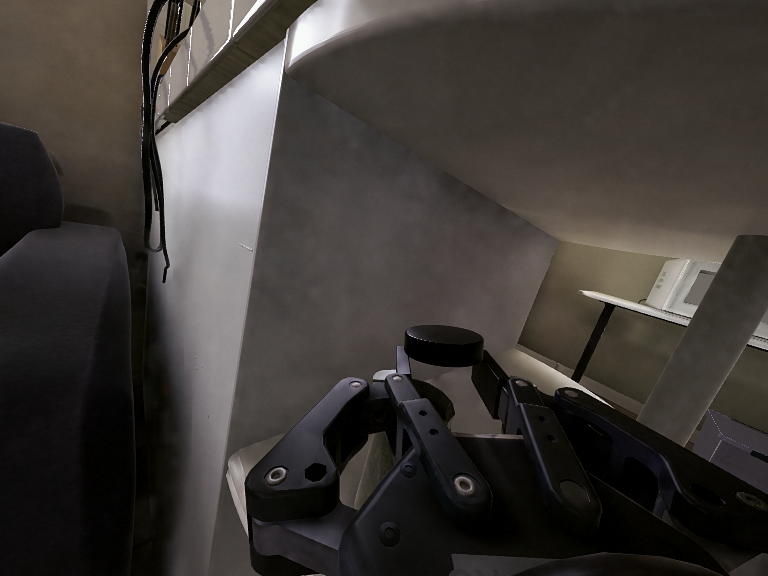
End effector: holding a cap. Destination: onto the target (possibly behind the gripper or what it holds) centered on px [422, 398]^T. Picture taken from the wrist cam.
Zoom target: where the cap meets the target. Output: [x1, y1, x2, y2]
[340, 310, 520, 490]
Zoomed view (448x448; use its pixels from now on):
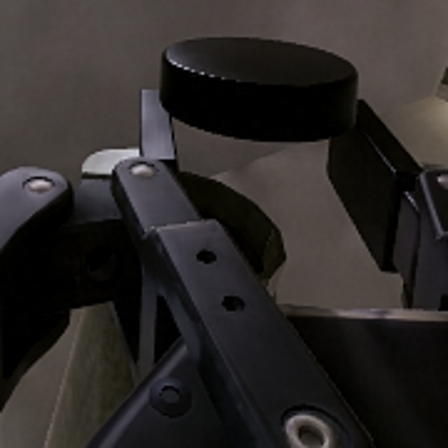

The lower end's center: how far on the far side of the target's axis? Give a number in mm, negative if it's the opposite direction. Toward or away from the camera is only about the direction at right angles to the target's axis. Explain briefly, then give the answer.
Lower end at (254, 106), target at (204, 220)
Gap along the axis ≈ 27.1 mm
Pushed straight on, it lands at (221, 204)
Its miss has a component of 21.6 px to the far side
Scale that way ≈ 2.26 px/mm
Offset = 21.6 / 2.26 = 9.6 mm
Final answer: 9.6

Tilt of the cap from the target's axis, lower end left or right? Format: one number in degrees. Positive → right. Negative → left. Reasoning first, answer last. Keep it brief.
Lower end at (254, 106)
10 mm back along its center line: (256, 65)
If it were straight, that would be at (266, 69)
The difference has a component of 10.9 px left
At about 4.41 px/mm, that's 10.9 / 4.41 = 2.5 mm
Its upper end leans asin(2.5 / 10) = 14° that way, so its lower end points right
Final answer: 14

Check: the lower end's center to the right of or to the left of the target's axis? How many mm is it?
right, 2.7 mm

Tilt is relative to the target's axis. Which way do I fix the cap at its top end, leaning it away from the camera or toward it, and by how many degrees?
Toward the camera, 4°

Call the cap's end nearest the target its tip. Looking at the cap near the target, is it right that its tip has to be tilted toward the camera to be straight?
No
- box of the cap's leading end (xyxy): [159, 79, 355, 143]
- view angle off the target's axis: 58°
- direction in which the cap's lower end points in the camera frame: [-0.04, 1.00, 0.09]
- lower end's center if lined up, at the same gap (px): (237, 118)
